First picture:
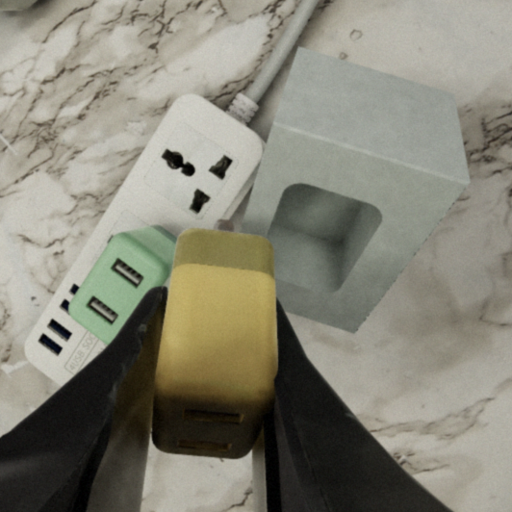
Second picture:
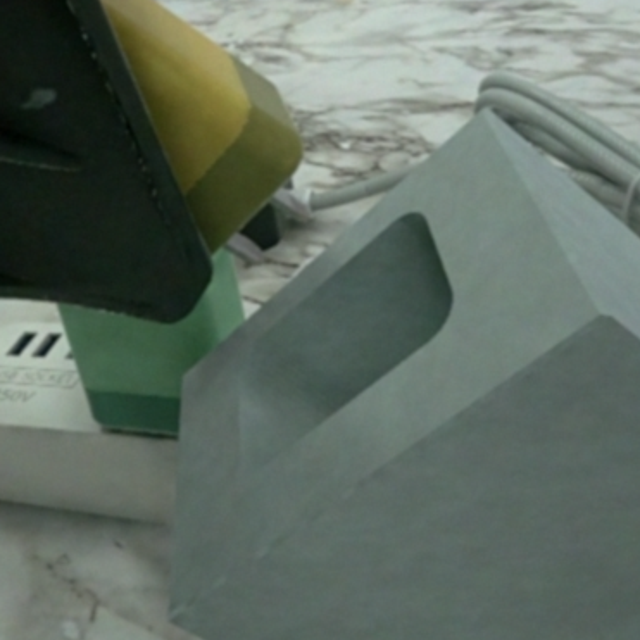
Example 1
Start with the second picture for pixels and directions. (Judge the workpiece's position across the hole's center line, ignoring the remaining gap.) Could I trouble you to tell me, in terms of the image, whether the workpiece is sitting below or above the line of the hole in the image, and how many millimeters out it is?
Above, 9.8 mm
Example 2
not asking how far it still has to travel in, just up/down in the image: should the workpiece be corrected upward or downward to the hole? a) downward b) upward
a
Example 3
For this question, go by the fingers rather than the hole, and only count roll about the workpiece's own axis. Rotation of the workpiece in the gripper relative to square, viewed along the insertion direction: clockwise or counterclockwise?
Clockwise
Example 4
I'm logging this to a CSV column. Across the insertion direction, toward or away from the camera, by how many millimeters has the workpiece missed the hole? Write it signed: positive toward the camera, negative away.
-27.7
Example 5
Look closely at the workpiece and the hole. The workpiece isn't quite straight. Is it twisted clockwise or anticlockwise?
anticlockwise
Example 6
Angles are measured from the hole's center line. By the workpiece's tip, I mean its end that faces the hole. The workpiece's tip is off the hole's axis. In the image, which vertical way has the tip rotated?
Up
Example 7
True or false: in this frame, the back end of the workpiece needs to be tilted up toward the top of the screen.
True
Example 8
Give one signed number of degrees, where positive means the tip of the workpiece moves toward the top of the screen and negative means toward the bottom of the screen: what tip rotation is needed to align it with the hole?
-4.6
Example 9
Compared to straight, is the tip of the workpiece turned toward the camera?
No
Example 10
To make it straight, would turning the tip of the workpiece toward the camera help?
Yes
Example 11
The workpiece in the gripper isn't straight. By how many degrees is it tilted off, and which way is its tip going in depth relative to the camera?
10.9°, tip away from the camera
